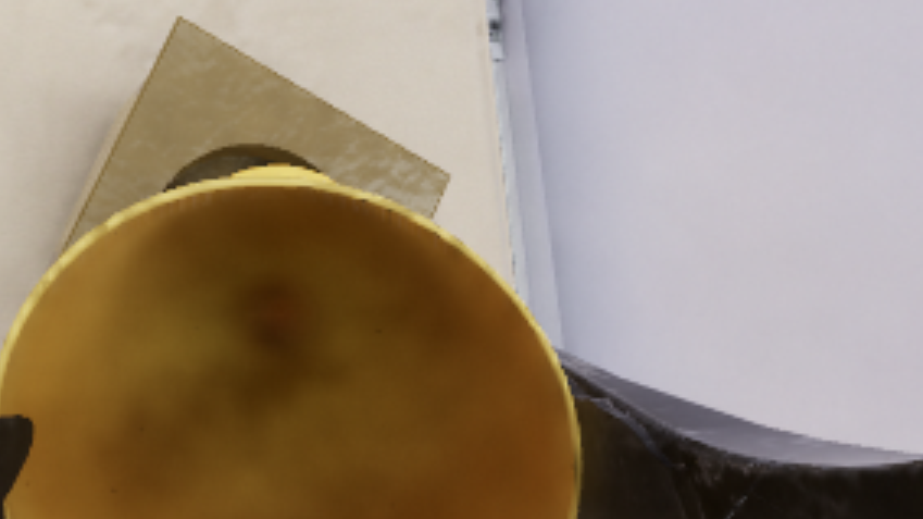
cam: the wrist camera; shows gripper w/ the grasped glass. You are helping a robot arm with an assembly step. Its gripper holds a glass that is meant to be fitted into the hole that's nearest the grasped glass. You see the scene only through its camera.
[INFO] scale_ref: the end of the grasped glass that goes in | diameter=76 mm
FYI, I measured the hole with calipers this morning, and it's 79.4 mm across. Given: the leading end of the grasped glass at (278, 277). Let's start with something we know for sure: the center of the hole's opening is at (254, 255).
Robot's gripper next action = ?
Swing the glass's tail end 11 deg right and 11 deg up in the image, pivoting on its leading end. Move the glass 6.0 mm left and 8.1 mm up in the image. Then guide it straight in.
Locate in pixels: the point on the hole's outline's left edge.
(143, 254)
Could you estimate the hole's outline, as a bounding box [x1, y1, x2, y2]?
[143, 144, 358, 364]
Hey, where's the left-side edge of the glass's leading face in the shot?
(168, 272)
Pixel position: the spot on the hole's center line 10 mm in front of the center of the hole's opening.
(259, 254)
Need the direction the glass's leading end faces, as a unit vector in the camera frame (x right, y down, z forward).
[-0.03, -0.26, 0.97]
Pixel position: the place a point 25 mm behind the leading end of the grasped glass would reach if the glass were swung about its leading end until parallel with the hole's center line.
(295, 275)
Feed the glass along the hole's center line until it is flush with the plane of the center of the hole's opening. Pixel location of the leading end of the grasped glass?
(270, 278)
